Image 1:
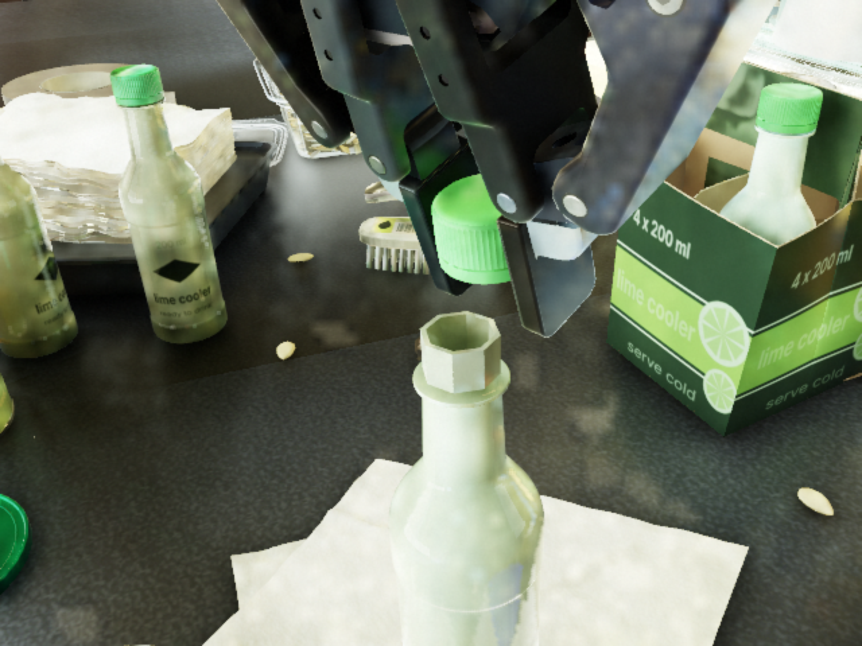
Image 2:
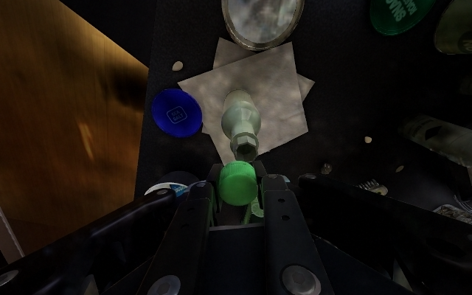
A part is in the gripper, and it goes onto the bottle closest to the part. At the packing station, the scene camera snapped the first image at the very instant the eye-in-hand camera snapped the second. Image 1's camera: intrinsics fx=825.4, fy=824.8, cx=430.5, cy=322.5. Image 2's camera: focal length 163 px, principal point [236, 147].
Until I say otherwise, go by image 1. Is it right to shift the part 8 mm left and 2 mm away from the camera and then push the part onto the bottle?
No. Swing the part's tail end 6° right and 5° away from the camera, pivoting on its leading end. Then make that move, and slide it straight on.

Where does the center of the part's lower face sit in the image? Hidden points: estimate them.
[492, 253]

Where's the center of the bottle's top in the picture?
[459, 331]

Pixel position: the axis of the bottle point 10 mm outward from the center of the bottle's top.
[458, 298]

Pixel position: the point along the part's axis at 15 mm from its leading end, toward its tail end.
[486, 199]

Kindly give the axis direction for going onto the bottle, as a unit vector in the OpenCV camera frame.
[0.04, 0.85, 0.53]

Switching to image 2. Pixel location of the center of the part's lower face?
[238, 176]

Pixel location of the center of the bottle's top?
[245, 153]

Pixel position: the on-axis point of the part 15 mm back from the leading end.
[238, 190]

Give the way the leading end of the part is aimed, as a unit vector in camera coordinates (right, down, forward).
[-0.02, -0.38, 0.92]

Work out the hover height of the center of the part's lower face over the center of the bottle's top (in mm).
24 mm

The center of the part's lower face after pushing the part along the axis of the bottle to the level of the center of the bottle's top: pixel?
[237, 158]

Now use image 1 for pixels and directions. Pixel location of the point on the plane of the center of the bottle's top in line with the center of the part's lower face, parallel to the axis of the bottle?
[492, 335]

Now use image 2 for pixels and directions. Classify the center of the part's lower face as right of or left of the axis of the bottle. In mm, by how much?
left, 7 mm

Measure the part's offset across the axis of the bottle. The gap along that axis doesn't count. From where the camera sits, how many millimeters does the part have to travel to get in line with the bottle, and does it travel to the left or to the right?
7 mm, to the right
